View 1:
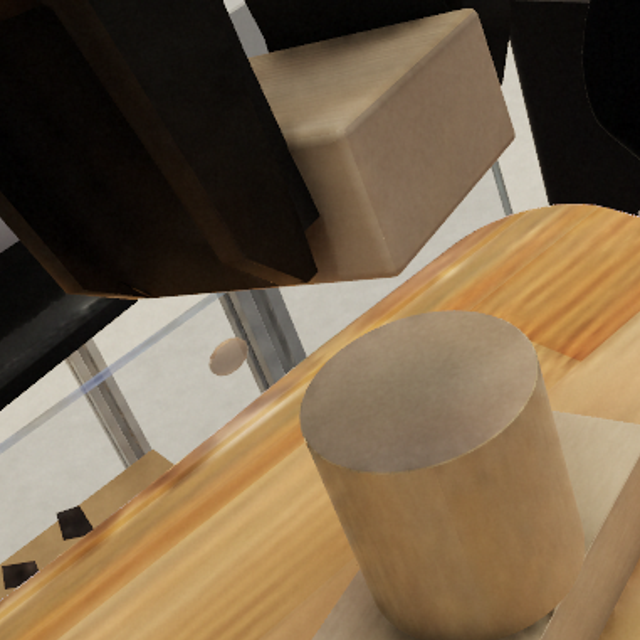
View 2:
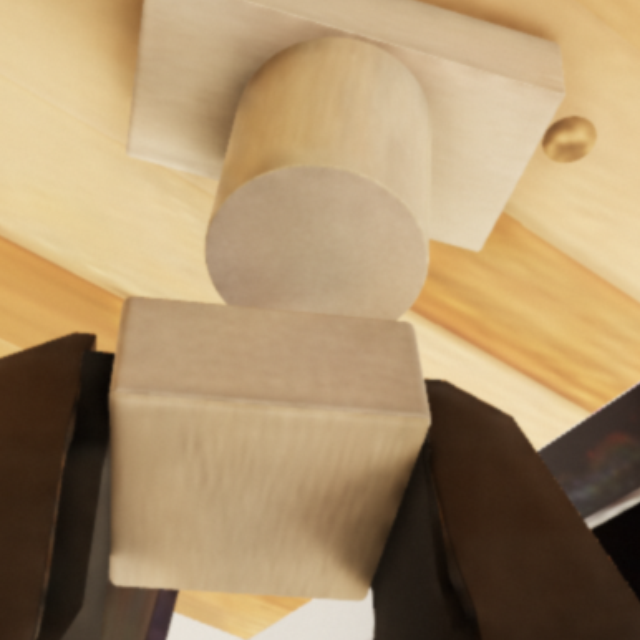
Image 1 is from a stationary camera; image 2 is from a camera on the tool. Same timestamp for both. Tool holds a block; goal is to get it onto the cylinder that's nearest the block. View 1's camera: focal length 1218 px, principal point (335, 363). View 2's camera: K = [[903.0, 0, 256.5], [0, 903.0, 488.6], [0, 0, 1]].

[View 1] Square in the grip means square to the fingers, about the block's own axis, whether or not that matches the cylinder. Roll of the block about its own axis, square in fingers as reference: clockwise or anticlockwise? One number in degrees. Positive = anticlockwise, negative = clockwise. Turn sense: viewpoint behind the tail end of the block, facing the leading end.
0
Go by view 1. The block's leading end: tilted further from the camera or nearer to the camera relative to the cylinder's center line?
Nearer
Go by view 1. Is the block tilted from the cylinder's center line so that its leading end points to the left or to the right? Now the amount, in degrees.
1° right
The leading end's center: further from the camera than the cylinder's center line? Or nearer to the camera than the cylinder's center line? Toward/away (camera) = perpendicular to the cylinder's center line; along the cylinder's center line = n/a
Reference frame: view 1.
Nearer
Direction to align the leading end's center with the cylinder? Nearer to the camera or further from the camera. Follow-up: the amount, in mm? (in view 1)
4 mm further
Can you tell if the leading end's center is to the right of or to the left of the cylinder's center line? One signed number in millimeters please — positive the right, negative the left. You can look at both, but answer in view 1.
-2
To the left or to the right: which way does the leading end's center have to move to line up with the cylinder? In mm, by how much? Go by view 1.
2 mm right
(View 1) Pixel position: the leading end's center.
(334, 219)
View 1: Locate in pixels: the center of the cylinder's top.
(415, 385)
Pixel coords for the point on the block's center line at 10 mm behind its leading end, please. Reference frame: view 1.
(301, 130)
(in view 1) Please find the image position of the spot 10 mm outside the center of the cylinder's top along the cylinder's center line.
(392, 319)
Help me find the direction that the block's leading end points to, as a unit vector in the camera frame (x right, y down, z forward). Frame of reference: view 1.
[0.34, 0.83, 0.44]
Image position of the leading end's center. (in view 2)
(254, 414)
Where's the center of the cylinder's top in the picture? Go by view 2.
(314, 264)
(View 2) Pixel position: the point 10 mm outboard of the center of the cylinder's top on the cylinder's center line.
(307, 316)
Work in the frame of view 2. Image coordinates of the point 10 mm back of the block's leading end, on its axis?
(254, 479)
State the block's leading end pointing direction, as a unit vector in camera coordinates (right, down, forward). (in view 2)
[-0.01, -0.75, 0.66]
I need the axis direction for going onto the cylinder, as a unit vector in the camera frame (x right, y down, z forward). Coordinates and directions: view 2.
[0.13, -0.80, 0.59]
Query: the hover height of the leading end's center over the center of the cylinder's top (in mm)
27
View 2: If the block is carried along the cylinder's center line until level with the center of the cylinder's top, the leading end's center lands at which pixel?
(280, 261)
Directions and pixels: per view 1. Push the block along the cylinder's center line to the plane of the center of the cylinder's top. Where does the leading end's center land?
(404, 411)
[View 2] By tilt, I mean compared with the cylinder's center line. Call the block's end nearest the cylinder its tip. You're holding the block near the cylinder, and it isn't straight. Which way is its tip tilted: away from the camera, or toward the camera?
away
